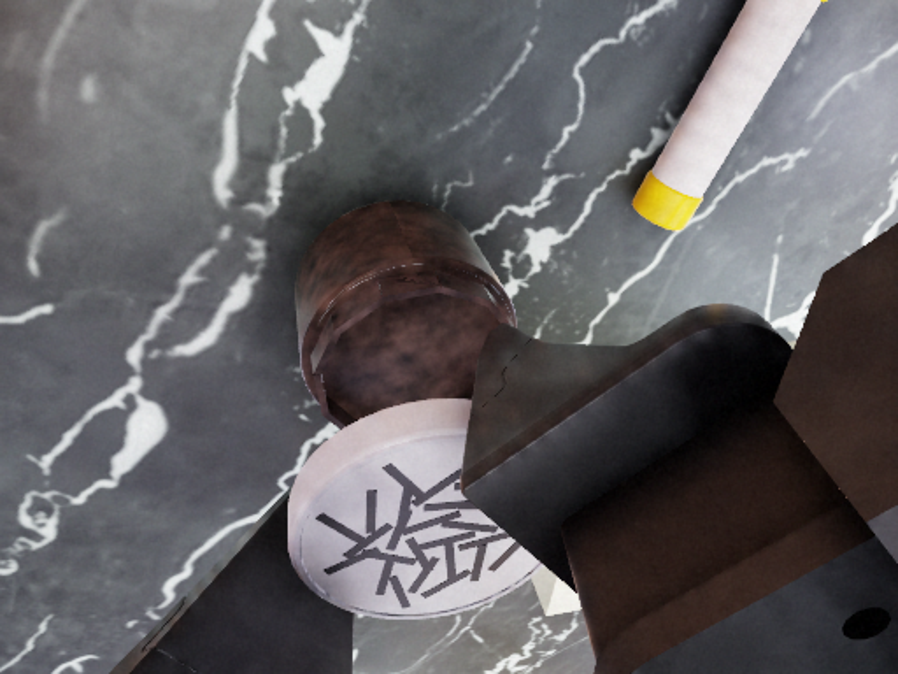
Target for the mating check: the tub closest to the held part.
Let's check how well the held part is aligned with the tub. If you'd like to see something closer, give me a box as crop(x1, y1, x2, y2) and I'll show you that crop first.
crop(200, 110, 750, 660)
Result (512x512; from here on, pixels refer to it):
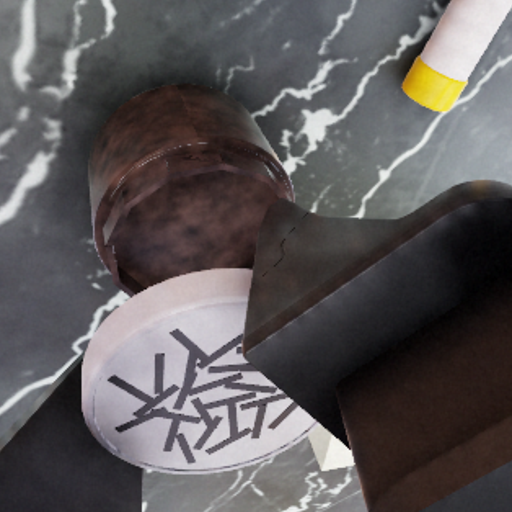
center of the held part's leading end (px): (212, 362)
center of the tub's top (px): (204, 246)
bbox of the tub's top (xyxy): [107, 166, 296, 315]
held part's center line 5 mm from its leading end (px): (216, 384)
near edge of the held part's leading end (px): (182, 271)
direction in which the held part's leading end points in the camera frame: [-0.16, -0.60, 0.78]
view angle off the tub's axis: 43°
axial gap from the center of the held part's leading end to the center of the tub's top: 27.3 mm
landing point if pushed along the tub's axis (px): (184, 265)
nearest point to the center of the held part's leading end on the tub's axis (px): (236, 342)
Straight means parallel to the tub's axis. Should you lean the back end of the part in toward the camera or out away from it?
away
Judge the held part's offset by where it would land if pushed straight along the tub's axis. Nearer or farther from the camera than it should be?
farther
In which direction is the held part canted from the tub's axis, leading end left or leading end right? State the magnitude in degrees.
right, 4°
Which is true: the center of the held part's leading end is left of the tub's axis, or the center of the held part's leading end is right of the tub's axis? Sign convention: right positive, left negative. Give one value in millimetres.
-5.3
